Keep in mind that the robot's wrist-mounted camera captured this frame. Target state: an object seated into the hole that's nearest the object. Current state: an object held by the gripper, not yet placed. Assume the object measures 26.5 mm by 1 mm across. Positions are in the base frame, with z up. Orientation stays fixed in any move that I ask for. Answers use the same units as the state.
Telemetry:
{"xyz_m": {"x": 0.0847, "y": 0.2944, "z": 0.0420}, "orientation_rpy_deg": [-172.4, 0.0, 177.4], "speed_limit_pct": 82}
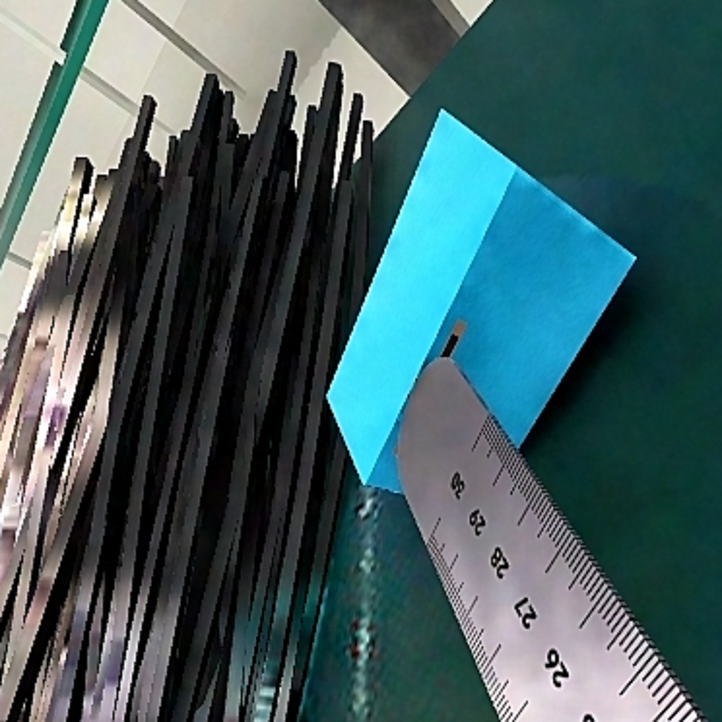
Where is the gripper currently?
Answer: {"x": 0.0847, "y": 0.2944, "z": 0.0420}
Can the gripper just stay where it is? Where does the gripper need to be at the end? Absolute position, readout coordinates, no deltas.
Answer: {"x": 0.0847, "y": 0.2944, "z": 0.0420}
